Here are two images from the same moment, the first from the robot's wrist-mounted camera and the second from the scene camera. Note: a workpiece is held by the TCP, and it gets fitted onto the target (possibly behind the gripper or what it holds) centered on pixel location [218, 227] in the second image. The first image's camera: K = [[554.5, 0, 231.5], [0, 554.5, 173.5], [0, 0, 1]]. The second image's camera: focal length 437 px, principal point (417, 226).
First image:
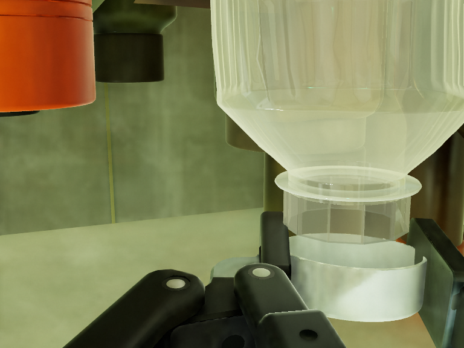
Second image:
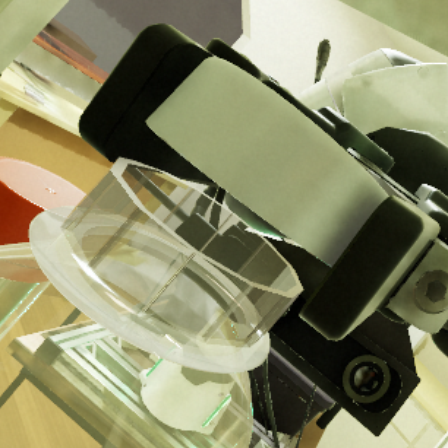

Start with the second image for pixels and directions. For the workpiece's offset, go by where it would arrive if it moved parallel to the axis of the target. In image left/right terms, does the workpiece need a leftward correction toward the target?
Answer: Yes
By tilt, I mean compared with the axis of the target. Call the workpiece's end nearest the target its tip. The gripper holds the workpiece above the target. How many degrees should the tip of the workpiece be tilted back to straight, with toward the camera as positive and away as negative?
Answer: -6°
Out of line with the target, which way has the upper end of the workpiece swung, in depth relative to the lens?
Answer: Away from the lens
